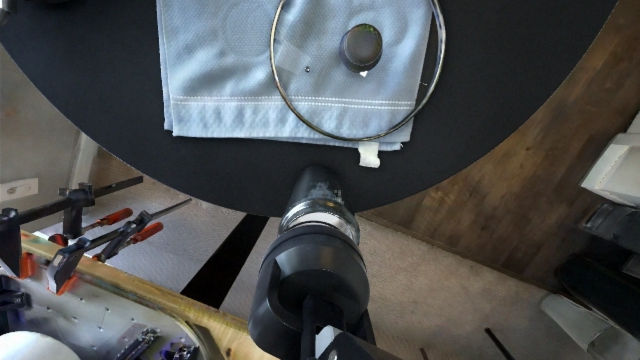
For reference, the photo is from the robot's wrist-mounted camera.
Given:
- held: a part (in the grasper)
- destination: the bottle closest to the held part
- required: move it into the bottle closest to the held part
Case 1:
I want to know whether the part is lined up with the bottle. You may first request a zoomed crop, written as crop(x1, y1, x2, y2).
crop(230, 180, 390, 340)
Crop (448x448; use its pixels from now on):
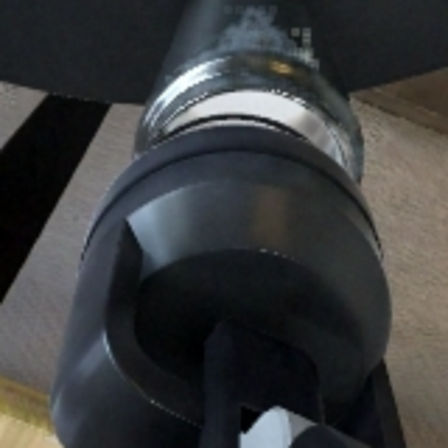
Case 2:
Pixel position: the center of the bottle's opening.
(248, 188)
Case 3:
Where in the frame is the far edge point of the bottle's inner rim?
(246, 278)
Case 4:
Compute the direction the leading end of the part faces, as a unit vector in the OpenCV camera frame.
[-0.04, -0.23, 0.97]
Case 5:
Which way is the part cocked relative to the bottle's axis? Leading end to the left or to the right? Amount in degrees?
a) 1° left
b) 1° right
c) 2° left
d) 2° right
c
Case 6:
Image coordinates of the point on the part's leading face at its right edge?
(343, 216)
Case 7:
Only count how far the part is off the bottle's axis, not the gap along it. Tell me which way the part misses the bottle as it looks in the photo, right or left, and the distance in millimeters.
Left, 5 millimeters
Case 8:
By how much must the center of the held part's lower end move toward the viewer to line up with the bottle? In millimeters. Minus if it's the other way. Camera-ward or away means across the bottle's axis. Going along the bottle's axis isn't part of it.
-4
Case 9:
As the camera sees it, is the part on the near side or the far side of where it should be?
the near side
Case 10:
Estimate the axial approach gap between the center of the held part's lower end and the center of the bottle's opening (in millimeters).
23 mm
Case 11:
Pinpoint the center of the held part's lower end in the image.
(231, 216)
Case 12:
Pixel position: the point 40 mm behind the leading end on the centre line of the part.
(233, 310)
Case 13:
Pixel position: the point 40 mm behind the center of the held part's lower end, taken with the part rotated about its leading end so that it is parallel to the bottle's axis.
(227, 310)
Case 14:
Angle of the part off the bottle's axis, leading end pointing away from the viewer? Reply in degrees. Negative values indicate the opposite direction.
0
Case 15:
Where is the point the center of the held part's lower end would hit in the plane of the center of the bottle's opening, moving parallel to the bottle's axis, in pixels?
(233, 177)
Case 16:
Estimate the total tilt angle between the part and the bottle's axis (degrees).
2°
